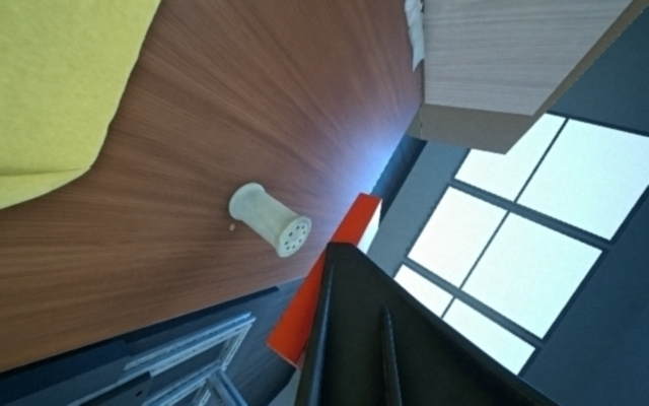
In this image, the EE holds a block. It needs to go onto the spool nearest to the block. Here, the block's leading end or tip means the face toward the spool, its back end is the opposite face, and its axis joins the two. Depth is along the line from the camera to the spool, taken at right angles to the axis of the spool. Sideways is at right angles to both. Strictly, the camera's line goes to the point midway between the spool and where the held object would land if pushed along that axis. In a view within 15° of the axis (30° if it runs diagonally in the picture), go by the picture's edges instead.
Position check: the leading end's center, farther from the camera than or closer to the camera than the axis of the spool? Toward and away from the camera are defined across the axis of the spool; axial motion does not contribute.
Closer
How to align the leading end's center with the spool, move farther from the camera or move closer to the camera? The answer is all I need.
Farther
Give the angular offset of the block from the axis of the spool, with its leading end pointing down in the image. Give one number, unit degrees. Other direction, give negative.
+11
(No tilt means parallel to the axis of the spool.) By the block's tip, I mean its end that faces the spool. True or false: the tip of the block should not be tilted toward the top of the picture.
False
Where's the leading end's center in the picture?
(326, 263)
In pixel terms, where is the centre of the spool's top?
(296, 237)
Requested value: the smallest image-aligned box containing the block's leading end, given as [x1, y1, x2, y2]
[264, 191, 360, 357]
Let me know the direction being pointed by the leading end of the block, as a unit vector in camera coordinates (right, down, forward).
[-0.87, -0.29, 0.40]
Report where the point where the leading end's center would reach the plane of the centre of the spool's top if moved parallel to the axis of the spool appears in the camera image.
(287, 233)
